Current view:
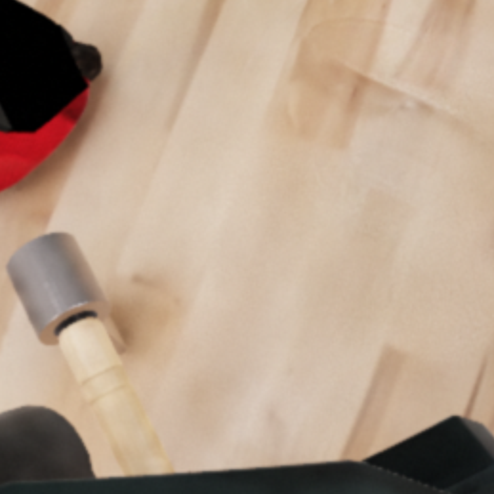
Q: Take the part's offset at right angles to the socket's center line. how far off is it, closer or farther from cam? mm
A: closer, 12.7 mm
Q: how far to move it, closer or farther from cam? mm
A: farther, 12.7 mm
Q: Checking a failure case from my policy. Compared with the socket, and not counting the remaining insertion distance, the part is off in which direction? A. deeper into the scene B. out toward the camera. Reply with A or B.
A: B
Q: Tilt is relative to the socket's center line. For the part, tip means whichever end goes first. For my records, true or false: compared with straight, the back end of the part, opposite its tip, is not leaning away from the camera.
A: False
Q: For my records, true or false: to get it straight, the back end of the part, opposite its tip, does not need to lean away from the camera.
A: True
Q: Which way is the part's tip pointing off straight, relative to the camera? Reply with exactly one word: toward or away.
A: toward
